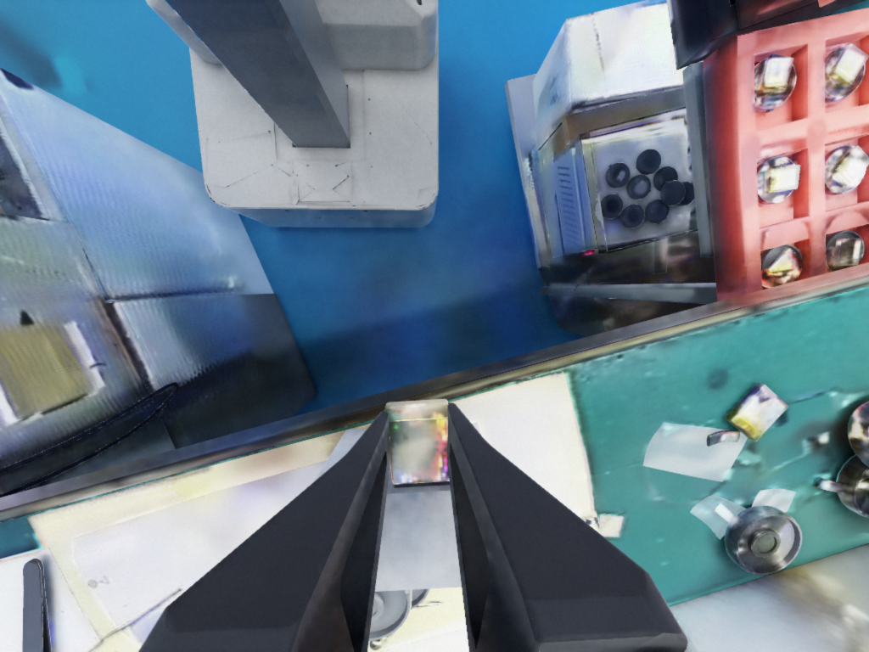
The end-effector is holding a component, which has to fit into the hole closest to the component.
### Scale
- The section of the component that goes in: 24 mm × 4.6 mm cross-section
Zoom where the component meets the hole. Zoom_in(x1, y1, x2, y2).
zoom_in(340, 370, 490, 520)
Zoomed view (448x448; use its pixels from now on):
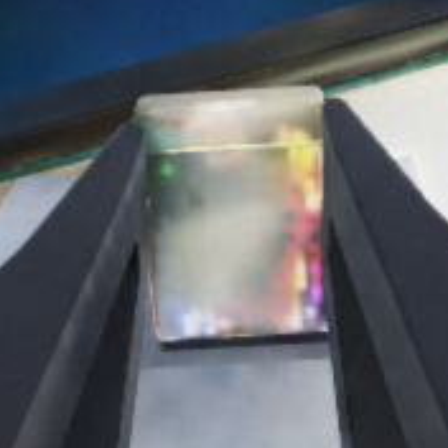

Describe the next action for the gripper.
Move the component 1.8 mm away from the camera. Then push it straight in.

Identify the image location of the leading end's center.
[245, 327]

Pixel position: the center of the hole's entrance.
[247, 331]

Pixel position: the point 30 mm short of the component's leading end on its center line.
[230, 119]

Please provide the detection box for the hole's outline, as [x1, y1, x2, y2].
[151, 311, 340, 351]

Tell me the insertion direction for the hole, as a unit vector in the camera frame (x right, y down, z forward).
[0.06, 0.99, 0.14]

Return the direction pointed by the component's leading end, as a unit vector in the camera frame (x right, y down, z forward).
[0.06, 0.99, 0.16]

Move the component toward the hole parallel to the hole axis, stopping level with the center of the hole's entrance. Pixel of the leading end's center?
[246, 340]
